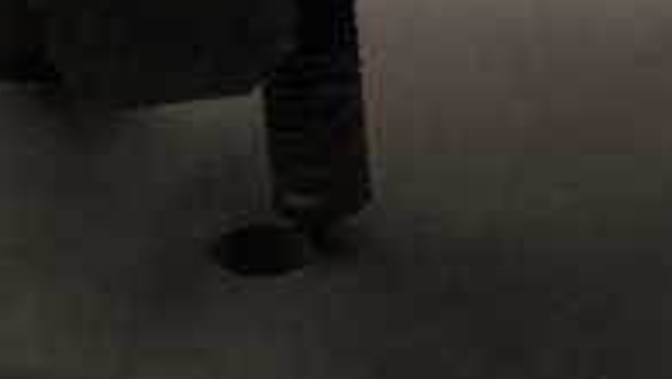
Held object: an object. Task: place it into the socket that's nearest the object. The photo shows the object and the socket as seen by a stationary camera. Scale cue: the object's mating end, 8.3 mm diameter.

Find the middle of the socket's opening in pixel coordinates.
(261, 249)
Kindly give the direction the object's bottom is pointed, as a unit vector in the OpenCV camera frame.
[0.12, 0.90, 0.41]
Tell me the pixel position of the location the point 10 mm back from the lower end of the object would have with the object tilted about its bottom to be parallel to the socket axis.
(324, 92)
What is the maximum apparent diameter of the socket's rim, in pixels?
101 px
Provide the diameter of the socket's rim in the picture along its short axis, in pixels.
49 px
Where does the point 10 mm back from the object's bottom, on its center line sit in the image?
(311, 91)
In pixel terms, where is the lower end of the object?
(322, 202)
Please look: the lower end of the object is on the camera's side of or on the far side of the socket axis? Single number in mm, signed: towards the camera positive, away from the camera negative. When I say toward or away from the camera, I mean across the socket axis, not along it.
-3
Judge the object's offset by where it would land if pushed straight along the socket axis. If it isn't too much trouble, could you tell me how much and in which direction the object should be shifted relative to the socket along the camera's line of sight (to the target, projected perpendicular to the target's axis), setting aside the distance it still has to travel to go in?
3 mm toward the camera
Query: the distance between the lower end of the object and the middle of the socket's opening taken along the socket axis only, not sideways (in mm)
3 mm
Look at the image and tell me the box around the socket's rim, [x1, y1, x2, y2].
[211, 225, 312, 275]
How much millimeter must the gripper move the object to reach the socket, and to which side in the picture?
5 mm to the left
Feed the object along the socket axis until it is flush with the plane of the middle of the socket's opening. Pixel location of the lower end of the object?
(322, 233)
